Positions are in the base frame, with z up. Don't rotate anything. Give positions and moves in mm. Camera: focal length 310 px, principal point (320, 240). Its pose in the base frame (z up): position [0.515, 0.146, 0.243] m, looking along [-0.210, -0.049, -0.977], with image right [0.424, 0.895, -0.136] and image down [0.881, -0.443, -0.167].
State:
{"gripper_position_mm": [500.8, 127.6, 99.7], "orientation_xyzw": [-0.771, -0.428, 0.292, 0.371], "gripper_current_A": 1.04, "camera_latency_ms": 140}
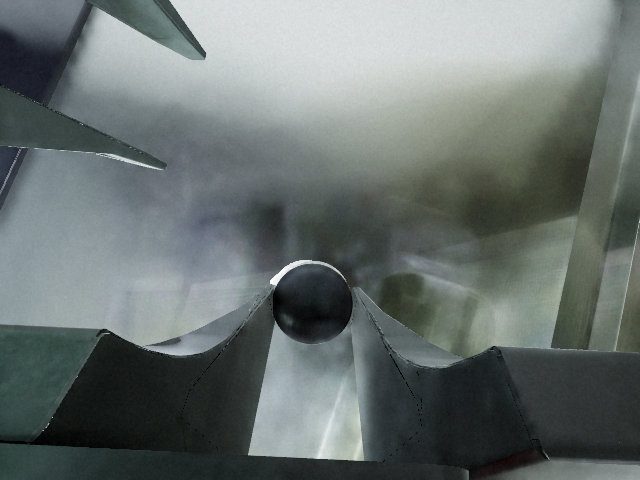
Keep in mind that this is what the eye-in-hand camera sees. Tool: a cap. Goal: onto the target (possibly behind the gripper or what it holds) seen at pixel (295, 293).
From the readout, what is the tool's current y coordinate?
127.6 mm

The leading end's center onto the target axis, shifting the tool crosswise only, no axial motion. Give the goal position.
[494.5, 119.1, 99.7]
